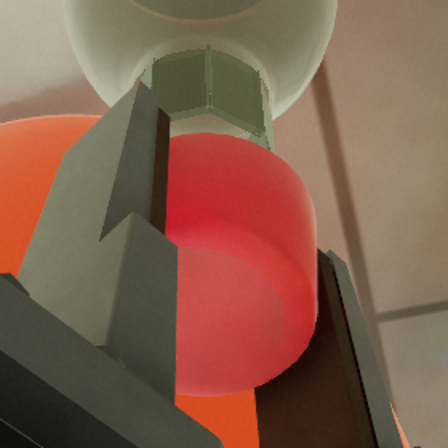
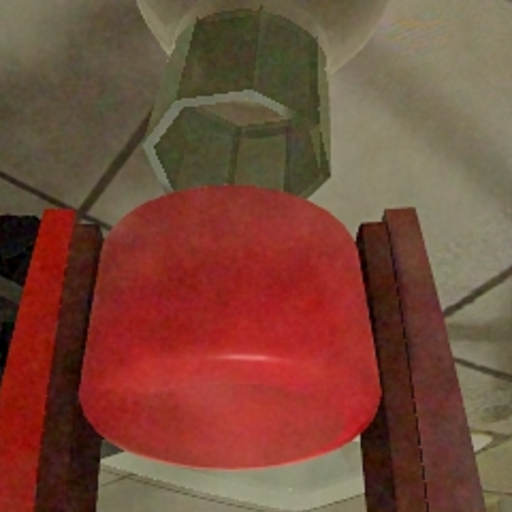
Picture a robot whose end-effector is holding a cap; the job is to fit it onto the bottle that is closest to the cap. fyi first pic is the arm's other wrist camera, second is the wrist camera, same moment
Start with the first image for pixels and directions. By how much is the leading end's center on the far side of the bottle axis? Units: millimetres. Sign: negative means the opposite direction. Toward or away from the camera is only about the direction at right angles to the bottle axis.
-2
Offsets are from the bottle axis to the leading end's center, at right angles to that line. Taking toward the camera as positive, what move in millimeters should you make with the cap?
-2 mm
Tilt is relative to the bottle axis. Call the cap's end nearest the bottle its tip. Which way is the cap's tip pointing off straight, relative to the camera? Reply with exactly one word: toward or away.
away
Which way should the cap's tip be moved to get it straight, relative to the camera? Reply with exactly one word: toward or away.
toward
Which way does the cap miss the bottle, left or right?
right
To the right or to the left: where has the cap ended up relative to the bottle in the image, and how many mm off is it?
To the right, 2 mm
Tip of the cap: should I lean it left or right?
Left.
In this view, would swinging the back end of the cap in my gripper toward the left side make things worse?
Yes
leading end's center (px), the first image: (211, 216)
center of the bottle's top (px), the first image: (199, 172)
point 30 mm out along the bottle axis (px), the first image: (199, 299)
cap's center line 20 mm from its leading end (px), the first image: (198, 304)
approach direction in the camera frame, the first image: [-0.04, -0.57, 0.82]
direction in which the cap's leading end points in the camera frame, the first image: [0.05, -0.53, 0.85]
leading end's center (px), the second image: (229, 260)
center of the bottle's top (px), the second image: (237, 161)
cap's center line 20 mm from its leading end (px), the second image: (230, 406)
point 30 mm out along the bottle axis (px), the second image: (211, 359)
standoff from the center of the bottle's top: 15 mm
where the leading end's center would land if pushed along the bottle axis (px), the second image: (239, 176)
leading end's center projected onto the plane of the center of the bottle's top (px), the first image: (210, 161)
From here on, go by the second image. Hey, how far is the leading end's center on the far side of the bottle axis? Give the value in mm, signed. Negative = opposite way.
3
